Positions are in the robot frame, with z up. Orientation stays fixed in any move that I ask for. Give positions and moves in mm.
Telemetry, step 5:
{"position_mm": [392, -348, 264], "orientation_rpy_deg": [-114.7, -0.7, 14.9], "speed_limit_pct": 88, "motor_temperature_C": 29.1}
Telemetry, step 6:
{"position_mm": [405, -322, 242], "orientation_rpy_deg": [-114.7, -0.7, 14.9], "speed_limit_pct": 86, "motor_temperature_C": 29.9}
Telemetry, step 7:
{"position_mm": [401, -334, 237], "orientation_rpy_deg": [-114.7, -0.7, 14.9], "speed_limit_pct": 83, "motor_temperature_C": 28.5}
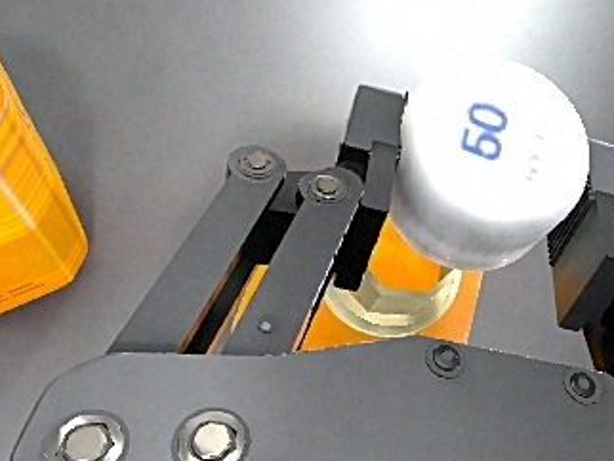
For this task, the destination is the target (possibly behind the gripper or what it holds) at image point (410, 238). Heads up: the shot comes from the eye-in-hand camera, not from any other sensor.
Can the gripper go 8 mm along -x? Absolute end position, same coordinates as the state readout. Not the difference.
[393, -334, 237]

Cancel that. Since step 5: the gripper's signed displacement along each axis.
[9, 14, -27]

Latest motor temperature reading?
28.5 C
